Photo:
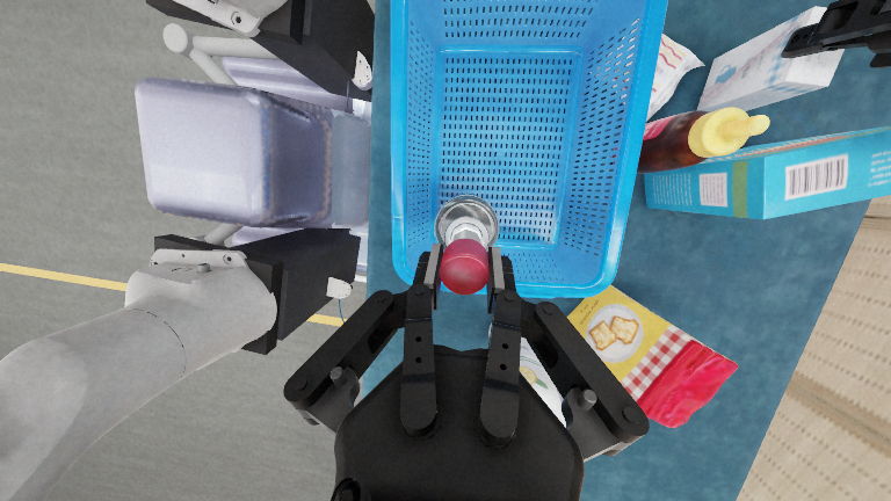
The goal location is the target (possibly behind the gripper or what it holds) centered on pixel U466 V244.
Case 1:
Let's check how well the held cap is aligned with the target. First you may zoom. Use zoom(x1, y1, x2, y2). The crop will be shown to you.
zoom(410, 190, 530, 310)
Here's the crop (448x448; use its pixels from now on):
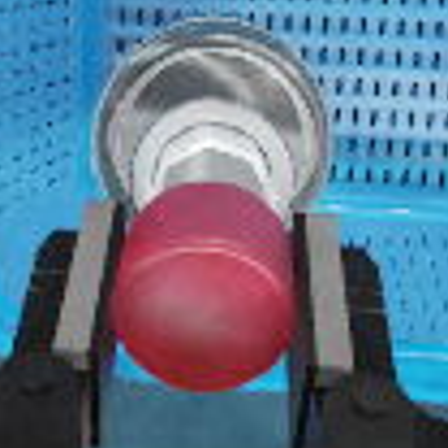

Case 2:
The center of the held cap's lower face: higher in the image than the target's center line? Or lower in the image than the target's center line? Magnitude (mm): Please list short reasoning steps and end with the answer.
Leading end at (207, 256), target at (211, 203)
Gap along the axis ≈ 9.9 mm
Pushed straight on, it lands at (208, 242)
Its miss has a component of 39.6 px down in the image
Scale that way ≈ 5.3 px/mm
Offset = 39.6 / 5.3 = 7.5 mm
Final answer: Lower, 7.5 mm

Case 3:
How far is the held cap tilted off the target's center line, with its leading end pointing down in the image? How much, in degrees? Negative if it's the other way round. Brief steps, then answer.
Leading end at (207, 256)
20 mm back along its center line: (202, 319)
If it were straight, that would be at (207, 289)
The difference has a component of 31.6 px down in the image
At about 6.09 px/mm, that's 31.6 / 6.09 = 5.2 mm
Its rear end leans asin(5.2 / 20) = 15° that way, so its leading end points up in the image
Final answer: -15
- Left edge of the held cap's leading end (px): (125, 253)
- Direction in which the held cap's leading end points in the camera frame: [0.10, -0.47, 0.88]
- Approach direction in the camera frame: [0.08, -0.22, 0.97]
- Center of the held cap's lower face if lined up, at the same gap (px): (211, 215)
